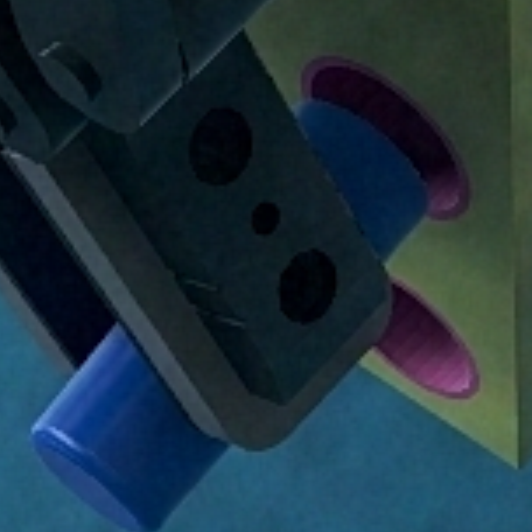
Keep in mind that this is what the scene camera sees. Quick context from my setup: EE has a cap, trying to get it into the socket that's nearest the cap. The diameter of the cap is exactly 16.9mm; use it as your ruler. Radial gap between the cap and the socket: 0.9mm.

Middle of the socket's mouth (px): (384, 139)
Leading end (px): (360, 158)
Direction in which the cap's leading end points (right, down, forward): [0.63, -0.74, 0.24]
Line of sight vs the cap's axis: 68°
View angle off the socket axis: 64°
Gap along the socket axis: 3 mm
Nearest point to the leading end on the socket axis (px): (362, 161)
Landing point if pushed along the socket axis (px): (382, 136)
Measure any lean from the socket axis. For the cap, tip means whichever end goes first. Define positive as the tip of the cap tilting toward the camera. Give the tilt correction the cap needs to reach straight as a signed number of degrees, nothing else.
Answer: -3
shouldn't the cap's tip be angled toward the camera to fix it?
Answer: no
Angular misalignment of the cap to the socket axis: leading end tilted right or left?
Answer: Left
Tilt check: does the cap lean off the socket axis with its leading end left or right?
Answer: Left
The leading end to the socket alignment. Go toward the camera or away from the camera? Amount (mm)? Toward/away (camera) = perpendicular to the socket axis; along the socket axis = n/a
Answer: 0 mm
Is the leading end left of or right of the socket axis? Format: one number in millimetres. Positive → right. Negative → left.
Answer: 0
